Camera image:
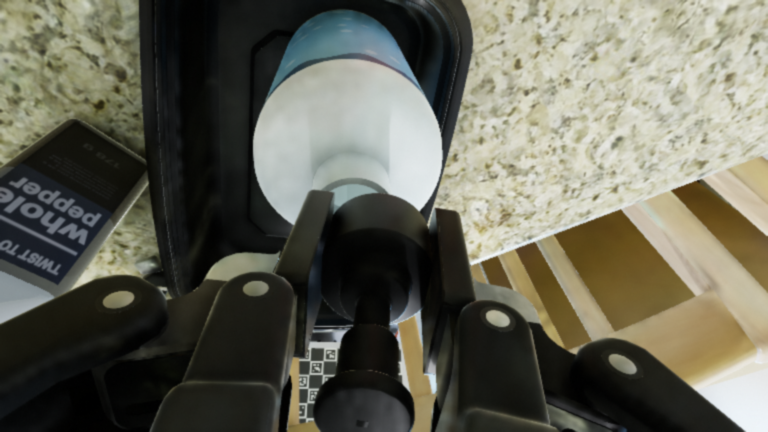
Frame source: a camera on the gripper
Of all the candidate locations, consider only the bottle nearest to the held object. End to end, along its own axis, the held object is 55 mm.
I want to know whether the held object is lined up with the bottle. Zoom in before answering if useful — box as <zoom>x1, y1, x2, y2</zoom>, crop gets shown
<zoom>130, 32, 530, 432</zoom>
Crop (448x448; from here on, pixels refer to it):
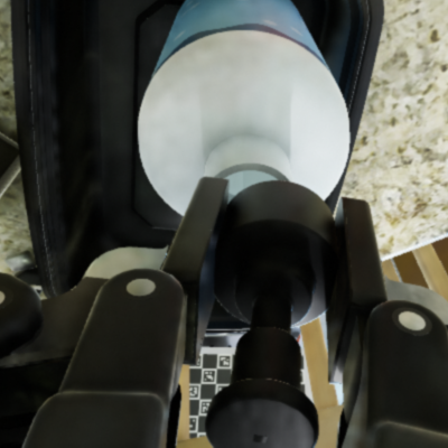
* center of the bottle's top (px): (249, 205)
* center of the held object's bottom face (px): (278, 231)
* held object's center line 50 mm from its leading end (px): (263, 403)
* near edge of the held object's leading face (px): (275, 178)
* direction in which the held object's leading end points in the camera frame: [0.03, -0.46, 0.89]
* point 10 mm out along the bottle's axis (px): (251, 228)
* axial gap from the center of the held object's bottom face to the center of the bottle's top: 8.8 mm
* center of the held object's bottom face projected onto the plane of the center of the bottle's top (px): (275, 210)
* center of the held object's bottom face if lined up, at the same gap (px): (250, 226)

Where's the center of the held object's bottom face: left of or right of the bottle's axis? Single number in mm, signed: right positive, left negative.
6.4

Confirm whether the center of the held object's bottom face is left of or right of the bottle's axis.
right

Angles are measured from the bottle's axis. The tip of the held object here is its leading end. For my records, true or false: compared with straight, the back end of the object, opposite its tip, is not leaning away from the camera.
True

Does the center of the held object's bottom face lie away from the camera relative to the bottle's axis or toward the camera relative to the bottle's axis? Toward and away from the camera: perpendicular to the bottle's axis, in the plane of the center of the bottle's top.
away

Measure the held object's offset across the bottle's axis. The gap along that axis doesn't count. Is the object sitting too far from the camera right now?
Yes

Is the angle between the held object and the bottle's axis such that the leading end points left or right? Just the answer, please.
right
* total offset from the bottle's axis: 6.8 mm
